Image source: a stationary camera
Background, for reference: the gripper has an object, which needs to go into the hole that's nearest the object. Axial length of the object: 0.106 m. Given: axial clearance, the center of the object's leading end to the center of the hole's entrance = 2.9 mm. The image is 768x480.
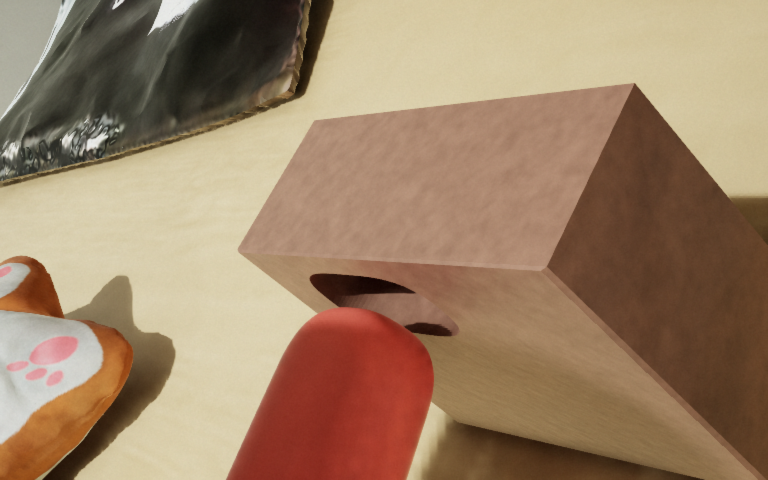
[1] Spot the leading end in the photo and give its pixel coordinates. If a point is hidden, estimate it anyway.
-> (378,316)
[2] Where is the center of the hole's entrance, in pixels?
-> (381,304)
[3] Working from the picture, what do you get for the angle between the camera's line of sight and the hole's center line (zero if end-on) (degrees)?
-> 74
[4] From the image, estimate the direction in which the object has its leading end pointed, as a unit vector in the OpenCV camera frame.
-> [0.36, -0.89, 0.27]
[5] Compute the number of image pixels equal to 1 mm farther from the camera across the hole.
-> 1.4
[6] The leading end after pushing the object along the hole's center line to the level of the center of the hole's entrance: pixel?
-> (385,303)
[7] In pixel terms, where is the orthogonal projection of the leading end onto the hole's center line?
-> (374,317)
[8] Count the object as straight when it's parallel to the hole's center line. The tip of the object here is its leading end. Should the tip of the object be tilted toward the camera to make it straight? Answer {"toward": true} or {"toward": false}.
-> {"toward": false}
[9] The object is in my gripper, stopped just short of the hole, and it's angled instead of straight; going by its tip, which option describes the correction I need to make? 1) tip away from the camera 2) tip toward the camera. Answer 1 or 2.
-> 1
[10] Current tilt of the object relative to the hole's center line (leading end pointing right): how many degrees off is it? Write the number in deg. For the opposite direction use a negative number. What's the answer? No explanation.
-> -6
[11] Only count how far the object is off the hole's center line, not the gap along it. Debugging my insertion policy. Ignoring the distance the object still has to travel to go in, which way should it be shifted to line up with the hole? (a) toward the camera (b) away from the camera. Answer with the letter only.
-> b
